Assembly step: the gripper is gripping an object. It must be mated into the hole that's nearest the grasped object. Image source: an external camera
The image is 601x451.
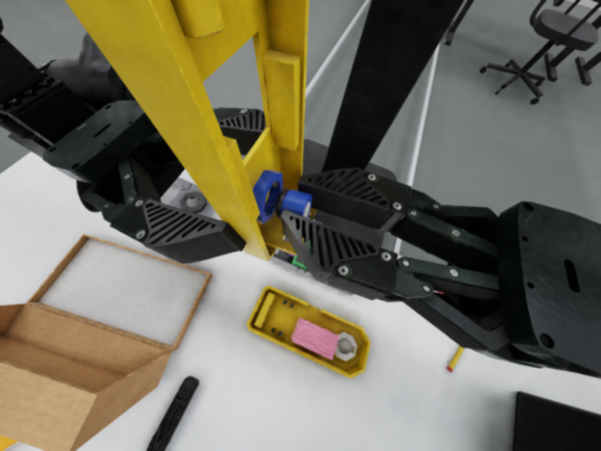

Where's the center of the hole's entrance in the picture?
(272, 198)
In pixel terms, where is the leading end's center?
(281, 202)
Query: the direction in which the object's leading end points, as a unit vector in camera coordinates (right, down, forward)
[-0.93, -0.30, 0.22]
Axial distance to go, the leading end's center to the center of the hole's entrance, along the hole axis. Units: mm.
6.8 mm
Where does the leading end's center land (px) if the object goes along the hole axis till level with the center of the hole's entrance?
(272, 199)
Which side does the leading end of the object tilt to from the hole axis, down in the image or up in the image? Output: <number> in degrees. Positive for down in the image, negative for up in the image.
2
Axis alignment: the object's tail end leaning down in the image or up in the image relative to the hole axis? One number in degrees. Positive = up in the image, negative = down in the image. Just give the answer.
2
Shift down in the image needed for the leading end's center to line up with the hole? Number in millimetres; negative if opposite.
-0.7
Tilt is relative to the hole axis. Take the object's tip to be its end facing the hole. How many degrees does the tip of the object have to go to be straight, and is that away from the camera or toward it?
4°, toward the camera
